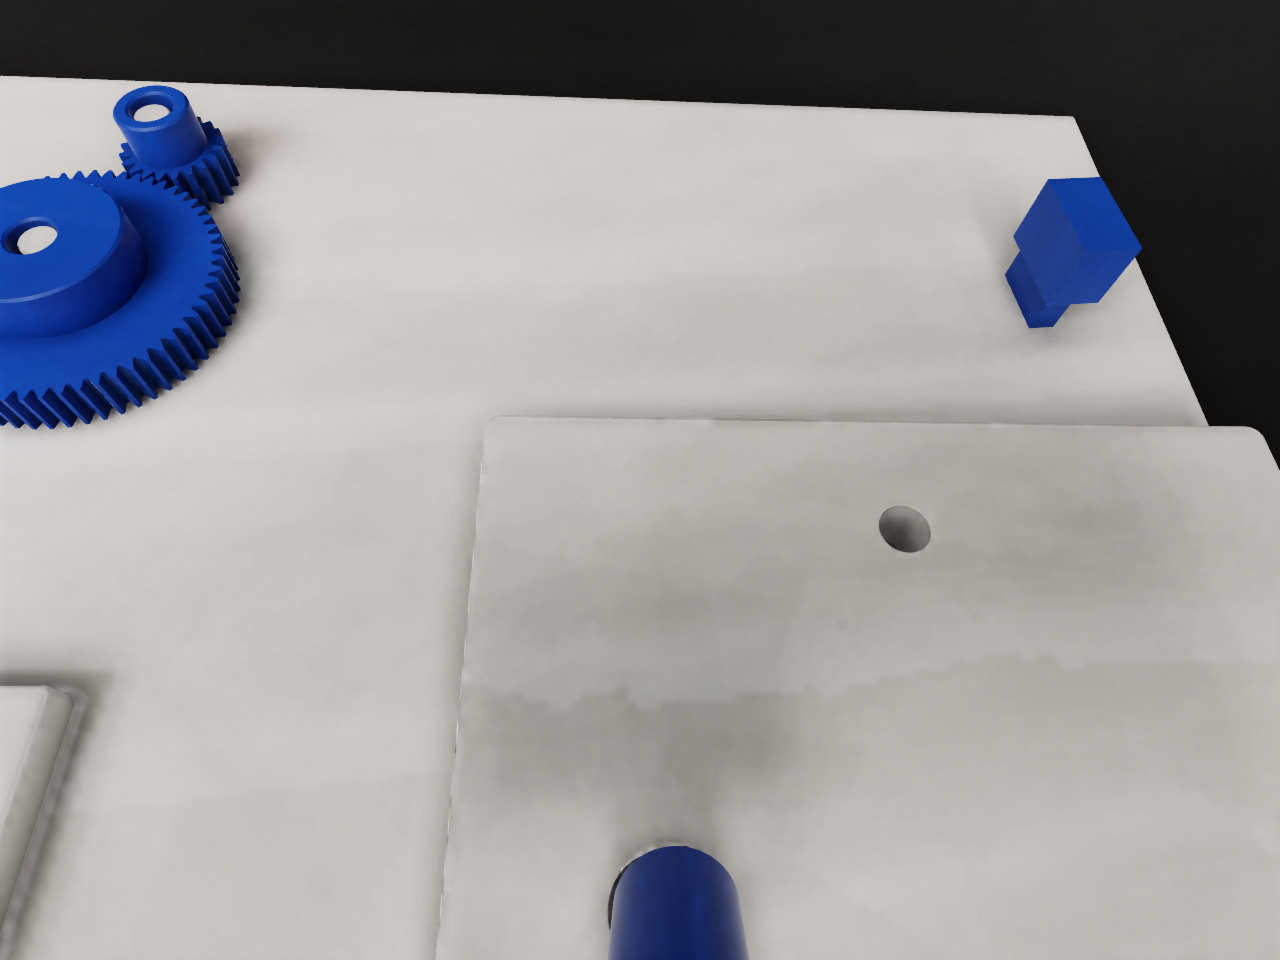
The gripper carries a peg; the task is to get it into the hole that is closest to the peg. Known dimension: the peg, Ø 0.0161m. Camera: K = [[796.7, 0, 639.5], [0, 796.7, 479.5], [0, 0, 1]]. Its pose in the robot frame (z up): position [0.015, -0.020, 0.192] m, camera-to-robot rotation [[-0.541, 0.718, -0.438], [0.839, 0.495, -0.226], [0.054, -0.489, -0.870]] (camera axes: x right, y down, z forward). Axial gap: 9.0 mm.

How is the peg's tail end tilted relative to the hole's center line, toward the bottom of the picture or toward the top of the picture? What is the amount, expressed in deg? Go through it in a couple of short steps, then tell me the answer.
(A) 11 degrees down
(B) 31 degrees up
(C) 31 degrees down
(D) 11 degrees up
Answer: Leading end at (676, 906)
10 mm back along its center line: (678, 955)
If it were straight, that would be at (684, 904)
The difference has a component of 51.5 px toward the bottom of the picture
At about 9.93 px/mm, that's 51.5 / 9.93 = 5.2 mm
Its tail end leans asin(5.2 / 10) = 31° that way, so its leading end points toward the top of the picture
Answer: C
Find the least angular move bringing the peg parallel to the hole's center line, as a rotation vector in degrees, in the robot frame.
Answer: [13, -29, 0]
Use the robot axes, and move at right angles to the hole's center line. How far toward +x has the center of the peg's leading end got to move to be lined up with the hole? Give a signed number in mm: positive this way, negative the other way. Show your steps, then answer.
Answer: Move to the right ≈ -0.1 mm, along [-0.54, 0.84, 0.00]
Move toward the bottom of the picture ≈ 0.4 mm, along [0.84, 0.54, 0.00]
x: -0.1 × -0.54 + 0.4 × 0.84 = 0.4 mm
Answer: 0.4
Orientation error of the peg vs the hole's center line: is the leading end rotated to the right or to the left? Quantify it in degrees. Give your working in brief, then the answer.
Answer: Leading end at (676, 906)
10 mm back along its center line: (678, 955)
If it were straight, that would be at (684, 904)
The difference has a component of 6.5 px to the left
At about 8.61 px/mm, that's 6.5 / 8.61 = 0.8 mm
Its tail end leans asin(0.8 / 10) = 5° that way, so its leading end points to the right
Answer: 5 degrees right
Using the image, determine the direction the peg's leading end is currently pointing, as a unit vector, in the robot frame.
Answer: [-0.48, -0.22, -0.85]
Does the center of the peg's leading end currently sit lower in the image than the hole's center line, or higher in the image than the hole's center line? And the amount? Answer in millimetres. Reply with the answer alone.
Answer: 0.4 mm higher
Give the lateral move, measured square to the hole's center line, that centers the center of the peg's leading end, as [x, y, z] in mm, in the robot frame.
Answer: [0.4, 0.1, 0.0]
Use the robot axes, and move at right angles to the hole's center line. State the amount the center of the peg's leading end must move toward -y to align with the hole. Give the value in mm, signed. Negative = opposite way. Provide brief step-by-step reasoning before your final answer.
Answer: Move to the right ≈ -0.1 mm, along [-0.54, 0.84, 0.00]
Move toward the bottom of the picture ≈ 0.4 mm, along [0.84, 0.54, 0.00]
y: -0.1 × 0.84 + 0.4 × 0.54 = 0.1 mm
Answer: -0.1
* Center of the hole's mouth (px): (669, 911)
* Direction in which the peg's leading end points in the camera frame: [0.03, -0.03, 1.00]
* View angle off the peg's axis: 30 degrees
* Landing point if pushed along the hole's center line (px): (670, 907)
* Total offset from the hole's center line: 0.4 mm
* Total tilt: 32 degrees
